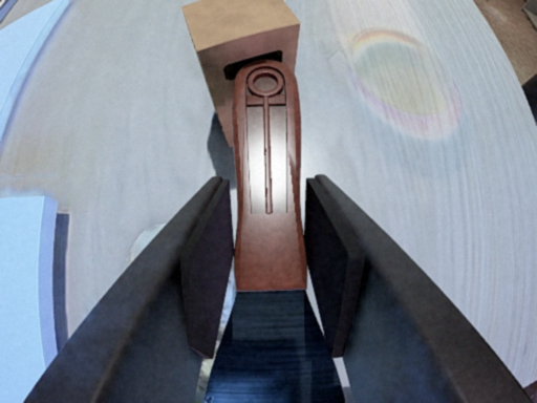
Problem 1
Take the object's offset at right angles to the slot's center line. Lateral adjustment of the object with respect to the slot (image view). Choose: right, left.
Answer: Left
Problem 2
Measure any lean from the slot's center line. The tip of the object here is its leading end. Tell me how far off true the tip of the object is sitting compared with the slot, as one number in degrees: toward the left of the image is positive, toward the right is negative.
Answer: -19°
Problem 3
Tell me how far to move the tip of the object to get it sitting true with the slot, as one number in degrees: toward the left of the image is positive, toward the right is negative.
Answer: 19°
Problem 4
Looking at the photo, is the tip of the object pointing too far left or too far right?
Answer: It's pointing too far right.
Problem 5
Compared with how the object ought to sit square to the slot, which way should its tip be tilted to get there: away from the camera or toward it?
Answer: Toward it
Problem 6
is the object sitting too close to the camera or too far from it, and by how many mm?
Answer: too far from the camera, 1.5 mm
